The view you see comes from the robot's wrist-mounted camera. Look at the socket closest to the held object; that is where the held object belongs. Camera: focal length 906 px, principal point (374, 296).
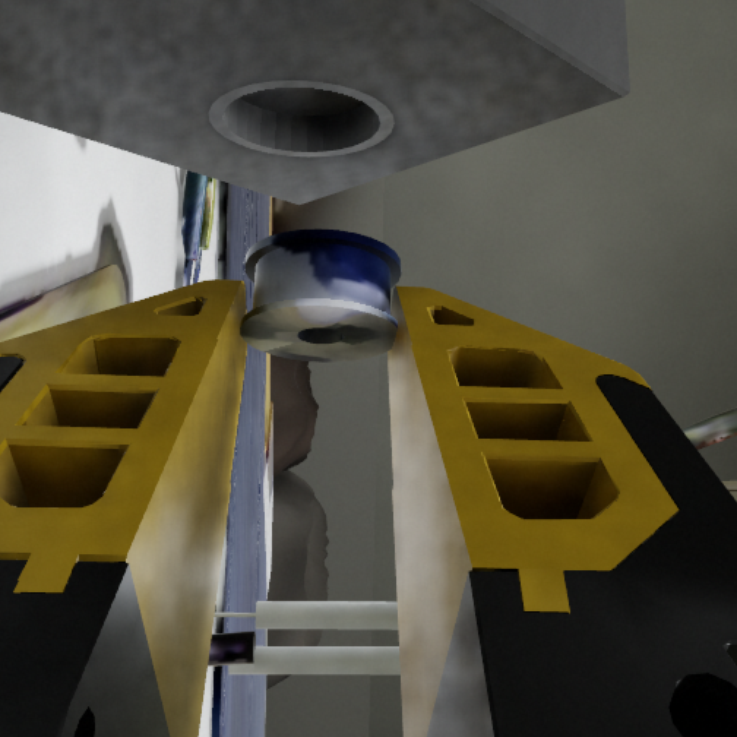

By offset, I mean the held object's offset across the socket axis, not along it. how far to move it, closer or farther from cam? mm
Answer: farther, 4.7 mm
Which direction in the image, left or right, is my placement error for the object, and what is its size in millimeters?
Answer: Right, 3.7 mm
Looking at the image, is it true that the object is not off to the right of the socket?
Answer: No
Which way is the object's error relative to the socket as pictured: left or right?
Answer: Right
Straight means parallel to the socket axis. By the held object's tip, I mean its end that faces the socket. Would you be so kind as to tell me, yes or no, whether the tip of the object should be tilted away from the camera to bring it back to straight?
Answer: No
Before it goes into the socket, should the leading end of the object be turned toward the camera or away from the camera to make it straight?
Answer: toward
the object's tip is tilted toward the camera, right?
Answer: no
